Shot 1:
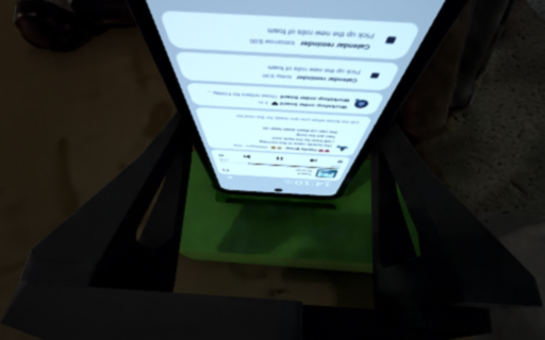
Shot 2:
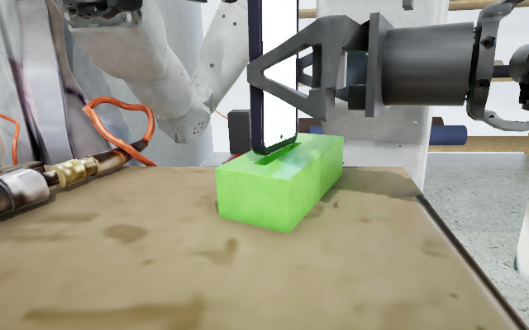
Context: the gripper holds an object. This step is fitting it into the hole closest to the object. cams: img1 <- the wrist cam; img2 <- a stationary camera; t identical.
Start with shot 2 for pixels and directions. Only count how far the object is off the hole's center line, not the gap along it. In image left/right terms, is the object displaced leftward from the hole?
Yes

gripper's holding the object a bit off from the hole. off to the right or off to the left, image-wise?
to the left

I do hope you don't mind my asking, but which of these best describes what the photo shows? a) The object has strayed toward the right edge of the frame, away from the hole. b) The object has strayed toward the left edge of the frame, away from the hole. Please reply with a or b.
b

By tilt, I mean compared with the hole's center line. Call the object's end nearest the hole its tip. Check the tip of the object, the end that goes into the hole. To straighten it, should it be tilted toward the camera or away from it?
Away from it

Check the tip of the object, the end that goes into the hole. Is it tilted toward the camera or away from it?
Toward the camera

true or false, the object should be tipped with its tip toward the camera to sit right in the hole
false

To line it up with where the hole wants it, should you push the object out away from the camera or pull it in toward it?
Pull in

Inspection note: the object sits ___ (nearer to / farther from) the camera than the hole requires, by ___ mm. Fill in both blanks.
Farther from, 1.3 mm

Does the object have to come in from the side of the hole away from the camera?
Yes
